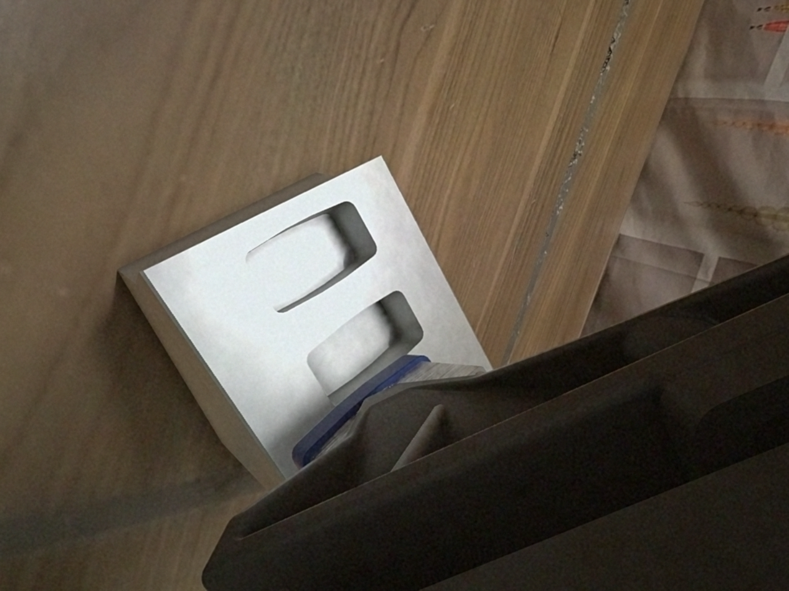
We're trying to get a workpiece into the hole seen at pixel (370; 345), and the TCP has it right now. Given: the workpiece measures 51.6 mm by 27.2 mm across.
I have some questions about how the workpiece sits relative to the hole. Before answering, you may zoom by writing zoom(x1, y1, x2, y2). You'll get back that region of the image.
zoom(160, 141, 610, 591)
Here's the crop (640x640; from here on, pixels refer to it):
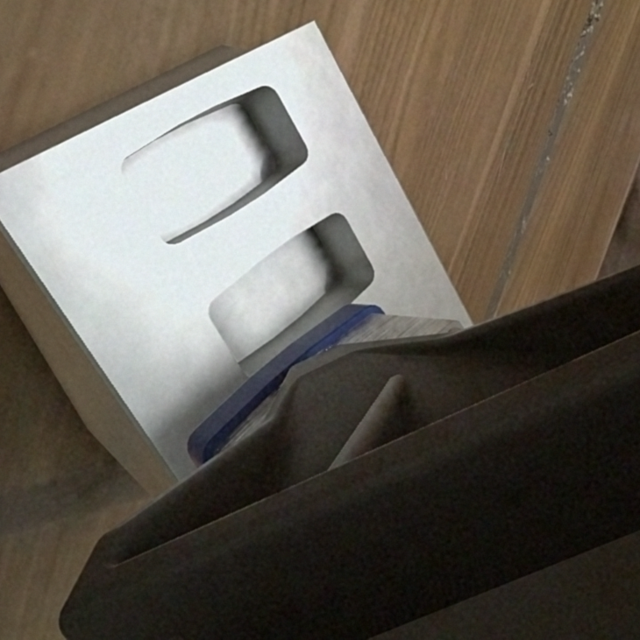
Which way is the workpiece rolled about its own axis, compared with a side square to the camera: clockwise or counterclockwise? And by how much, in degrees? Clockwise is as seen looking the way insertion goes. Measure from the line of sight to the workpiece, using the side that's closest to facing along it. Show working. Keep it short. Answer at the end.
Across its leading end, its midline runs from (208, 485) to (372, 337)
Square to the camera, that would run from (257, 520) to (333, 301)
So it's rolled about 33° clockwise
Answer: 33 degrees clockwise
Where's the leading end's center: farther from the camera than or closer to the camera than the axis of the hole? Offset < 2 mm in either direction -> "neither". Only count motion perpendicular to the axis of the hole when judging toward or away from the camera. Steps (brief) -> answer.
Leading end at (297, 405), hole at (298, 290)
Gap along the axis ≈ 29.5 mm
Pushed straight in, it lands at (244, 387)
Its miss has a component of 37.4 px closer to the camera
Scale that way ≈ 3.18 px/mm
Offset = 37.4 / 3.18 = 11.8 mm
Answer: closer
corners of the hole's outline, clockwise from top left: (200, 302), (338, 204), (380, 280), (253, 387)
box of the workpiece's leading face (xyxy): [174, 293, 396, 532]
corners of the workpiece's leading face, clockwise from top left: (174, 435), (347, 293), (396, 380), (240, 532)
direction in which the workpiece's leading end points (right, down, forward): [-0.52, 0.08, 0.85]
